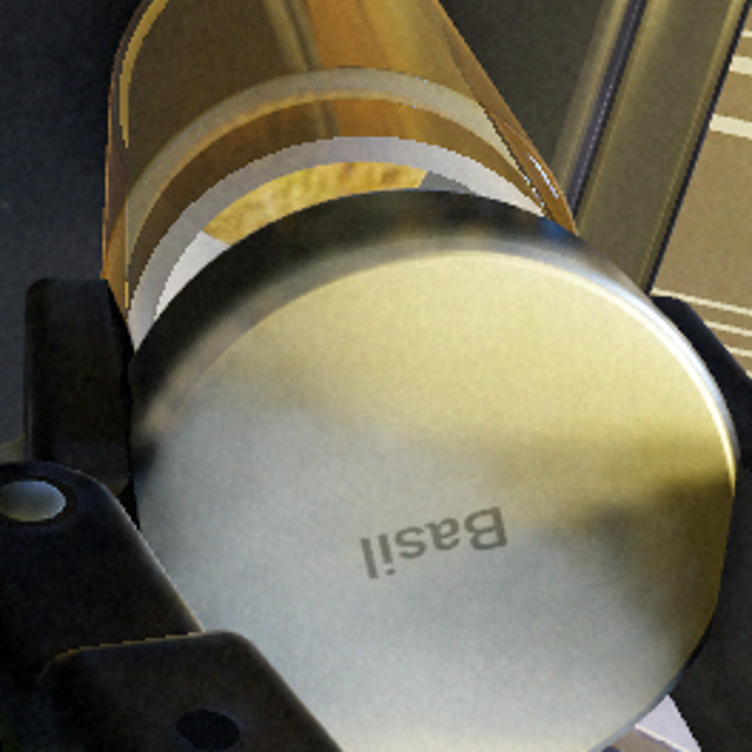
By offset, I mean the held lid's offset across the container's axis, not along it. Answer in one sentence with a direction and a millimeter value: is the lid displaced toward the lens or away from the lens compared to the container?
It is displaced 2 mm away from the lens.

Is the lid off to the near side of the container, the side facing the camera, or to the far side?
far

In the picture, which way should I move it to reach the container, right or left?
left

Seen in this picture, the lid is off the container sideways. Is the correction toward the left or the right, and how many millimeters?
Toward the left, 1 mm

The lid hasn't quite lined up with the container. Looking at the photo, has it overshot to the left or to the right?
It has overshot to the right.

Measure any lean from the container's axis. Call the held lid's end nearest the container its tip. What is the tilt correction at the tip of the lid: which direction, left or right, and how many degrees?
Right, 4.9°
